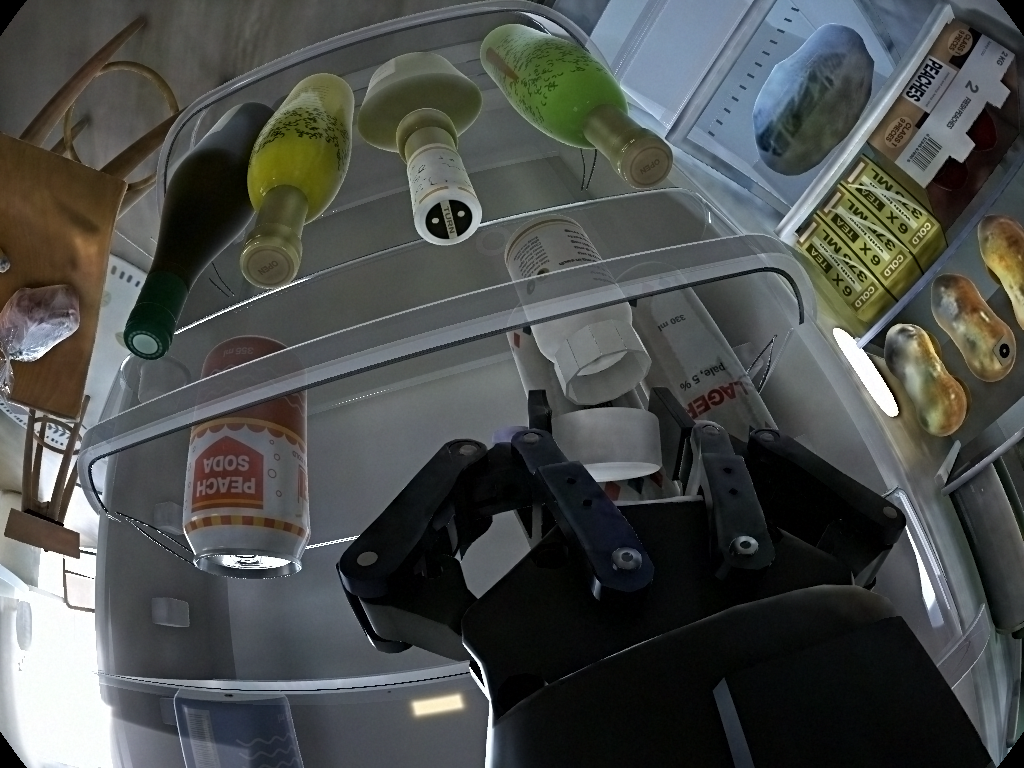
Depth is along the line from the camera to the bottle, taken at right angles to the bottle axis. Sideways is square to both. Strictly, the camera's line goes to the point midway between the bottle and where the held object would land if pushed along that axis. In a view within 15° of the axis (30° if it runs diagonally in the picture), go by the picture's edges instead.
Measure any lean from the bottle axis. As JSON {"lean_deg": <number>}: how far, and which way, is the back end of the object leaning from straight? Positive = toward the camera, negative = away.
{"lean_deg": -5.4}

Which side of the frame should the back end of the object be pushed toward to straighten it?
Right

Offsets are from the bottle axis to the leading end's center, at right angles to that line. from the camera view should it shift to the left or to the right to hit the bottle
to the right

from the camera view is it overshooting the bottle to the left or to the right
to the left

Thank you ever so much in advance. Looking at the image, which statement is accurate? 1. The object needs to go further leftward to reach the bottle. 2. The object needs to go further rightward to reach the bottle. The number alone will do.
2
